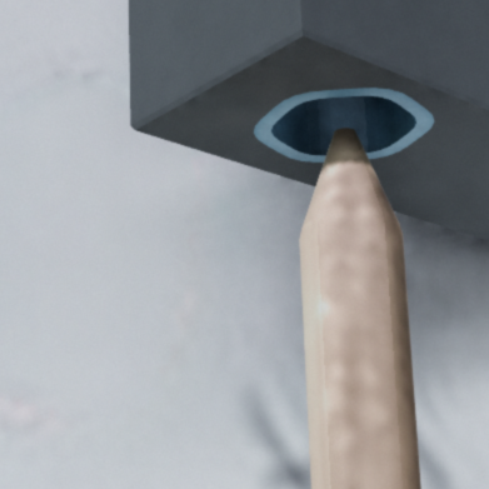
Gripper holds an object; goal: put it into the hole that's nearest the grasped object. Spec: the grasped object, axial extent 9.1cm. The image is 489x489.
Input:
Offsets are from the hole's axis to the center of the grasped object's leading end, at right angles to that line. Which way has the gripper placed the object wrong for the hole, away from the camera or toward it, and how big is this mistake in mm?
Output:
Toward the camera, 3 mm.
